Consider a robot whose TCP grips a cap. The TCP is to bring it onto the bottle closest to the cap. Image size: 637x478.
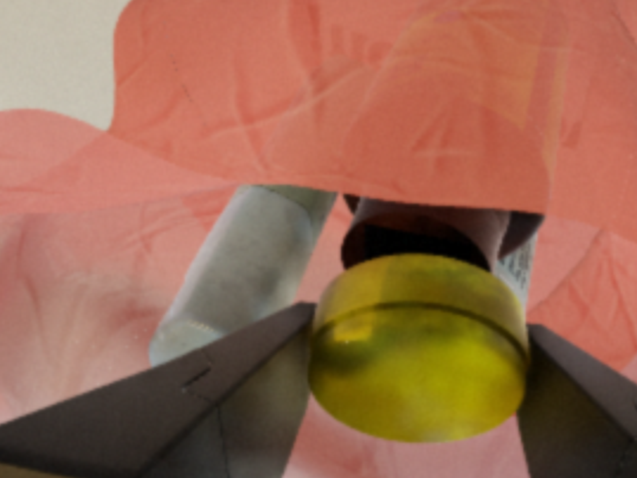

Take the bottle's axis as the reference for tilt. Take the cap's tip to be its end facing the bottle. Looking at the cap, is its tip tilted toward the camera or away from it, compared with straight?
away
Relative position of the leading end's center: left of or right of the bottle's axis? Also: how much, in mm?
Right, 4.0 mm
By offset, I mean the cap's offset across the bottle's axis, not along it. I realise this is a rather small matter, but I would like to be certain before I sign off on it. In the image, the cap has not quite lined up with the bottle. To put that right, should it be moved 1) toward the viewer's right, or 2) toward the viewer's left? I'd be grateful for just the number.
2
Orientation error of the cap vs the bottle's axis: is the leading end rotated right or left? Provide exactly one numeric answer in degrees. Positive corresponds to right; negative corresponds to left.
-9
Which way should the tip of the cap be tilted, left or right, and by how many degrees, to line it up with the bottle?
Right, 9 degrees
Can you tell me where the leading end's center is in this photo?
[420, 327]
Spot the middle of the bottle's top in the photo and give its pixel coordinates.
[414, 270]
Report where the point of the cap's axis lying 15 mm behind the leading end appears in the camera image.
[415, 395]
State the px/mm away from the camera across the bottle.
3.3
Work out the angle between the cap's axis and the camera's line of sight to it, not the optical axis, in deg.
52 deg
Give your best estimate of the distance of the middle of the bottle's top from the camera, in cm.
13.4 cm
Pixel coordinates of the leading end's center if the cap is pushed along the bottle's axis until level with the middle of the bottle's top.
[434, 275]
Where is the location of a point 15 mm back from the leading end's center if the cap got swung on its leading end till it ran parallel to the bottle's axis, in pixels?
[401, 394]
